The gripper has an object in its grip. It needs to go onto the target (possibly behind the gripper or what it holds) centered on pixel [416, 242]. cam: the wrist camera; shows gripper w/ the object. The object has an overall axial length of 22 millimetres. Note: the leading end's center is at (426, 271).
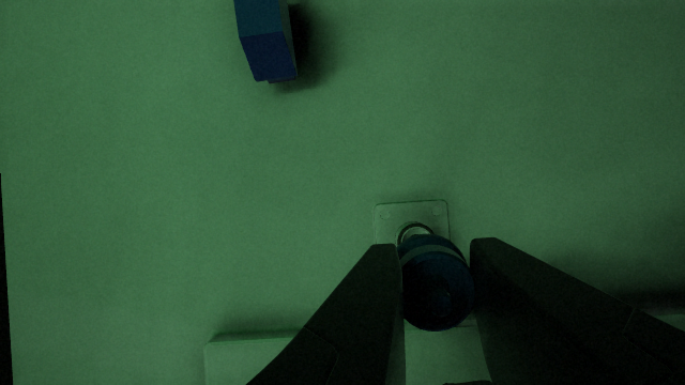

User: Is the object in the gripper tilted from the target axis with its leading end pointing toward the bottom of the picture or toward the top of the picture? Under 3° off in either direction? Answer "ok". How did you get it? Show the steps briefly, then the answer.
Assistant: Leading end at (426, 271)
20 mm back along its center line: (439, 300)
If it were straight, that would be at (436, 285)
The difference has a component of 15.6 px toward the bottom of the picture
At about 6.46 px/mm, that's 15.6 / 6.46 = 2.4 mm
Its back end leans asin(2.4 / 20) = 7° that way, so its leading end points toward the top of the picture
So: up
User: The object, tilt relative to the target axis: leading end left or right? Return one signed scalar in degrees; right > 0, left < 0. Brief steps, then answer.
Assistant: Leading end at (426, 271)
20 mm back along its center line: (439, 300)
If it were straight, that would be at (436, 285)
The difference has a component of 2.6 px right
At about 6.5 px/mm, that's 2.6 / 6.5 = 0.4 mm
Its back end leans asin(0.4 / 20) = 1° that way, so its leading end points left
So: -1
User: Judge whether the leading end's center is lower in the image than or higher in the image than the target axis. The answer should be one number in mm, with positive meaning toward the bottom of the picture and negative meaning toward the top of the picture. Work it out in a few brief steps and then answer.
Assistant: Leading end at (426, 271), target at (416, 242)
Gap along the axis ≈ 18.2 mm
Pushed straight on, it lands at (419, 262)
Its miss has a component of 19.5 px toward the bottom of the picture
Scale that way ≈ 4.65 px/mm
Offset = 19.5 / 4.65 = 4.2 mm
So: +4.2
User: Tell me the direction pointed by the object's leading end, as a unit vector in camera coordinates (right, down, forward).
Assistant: [0.03, -0.11, 0.99]
